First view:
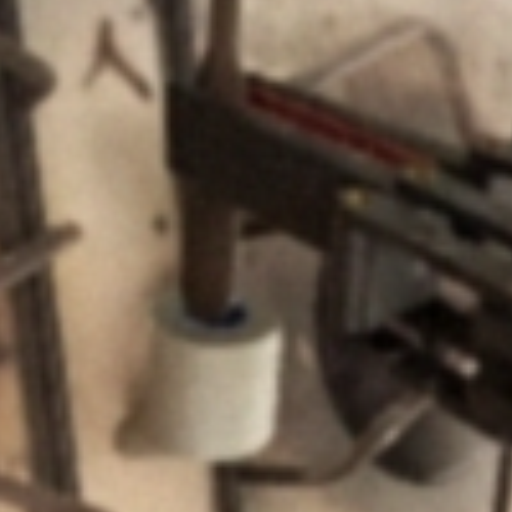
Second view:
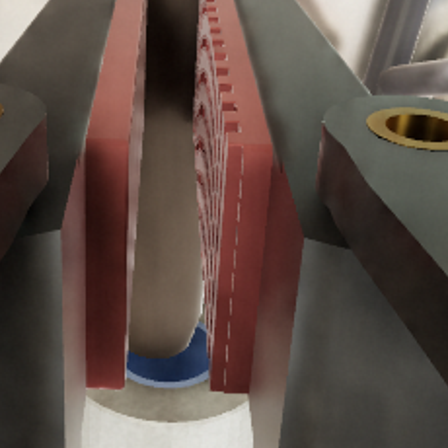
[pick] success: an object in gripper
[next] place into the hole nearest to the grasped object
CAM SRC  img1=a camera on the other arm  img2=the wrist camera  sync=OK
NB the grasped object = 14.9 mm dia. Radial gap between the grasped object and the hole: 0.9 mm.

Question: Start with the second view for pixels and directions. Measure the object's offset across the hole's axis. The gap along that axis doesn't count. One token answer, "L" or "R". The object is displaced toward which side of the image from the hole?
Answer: L
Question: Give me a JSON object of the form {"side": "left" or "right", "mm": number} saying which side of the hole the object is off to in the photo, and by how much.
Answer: {"side": "left", "mm": 2.0}
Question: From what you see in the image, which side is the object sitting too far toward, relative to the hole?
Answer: The left
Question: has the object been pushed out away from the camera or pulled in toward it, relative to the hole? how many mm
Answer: pushed out away from the camera, 1.7 mm
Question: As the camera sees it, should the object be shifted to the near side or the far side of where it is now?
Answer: the near side
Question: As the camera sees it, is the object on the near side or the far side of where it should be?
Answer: the far side
